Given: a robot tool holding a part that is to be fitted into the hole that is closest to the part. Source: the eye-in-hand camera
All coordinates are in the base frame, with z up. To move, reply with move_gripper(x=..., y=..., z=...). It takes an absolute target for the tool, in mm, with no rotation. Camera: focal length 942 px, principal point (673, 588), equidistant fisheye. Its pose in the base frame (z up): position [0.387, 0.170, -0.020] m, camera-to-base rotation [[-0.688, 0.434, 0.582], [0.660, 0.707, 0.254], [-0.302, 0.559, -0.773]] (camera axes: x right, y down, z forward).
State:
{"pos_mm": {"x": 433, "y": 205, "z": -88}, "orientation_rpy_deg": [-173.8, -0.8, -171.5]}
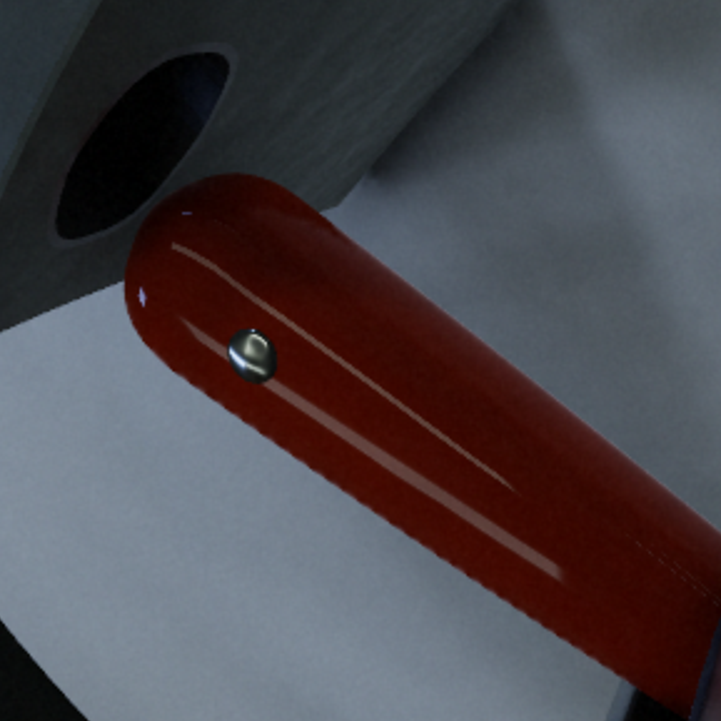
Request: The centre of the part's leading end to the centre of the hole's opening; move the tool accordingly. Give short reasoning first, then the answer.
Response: Now at {"x": 433, "y": 205, "z": -88}
Move by {"x": -7, "y": -3, "z": 3}
x: 433 - 7 = 426
y: 205 - 3 = 202
z: -88 + 3 = -85
Answer: move_gripper(x=426, y=202, z=-85)
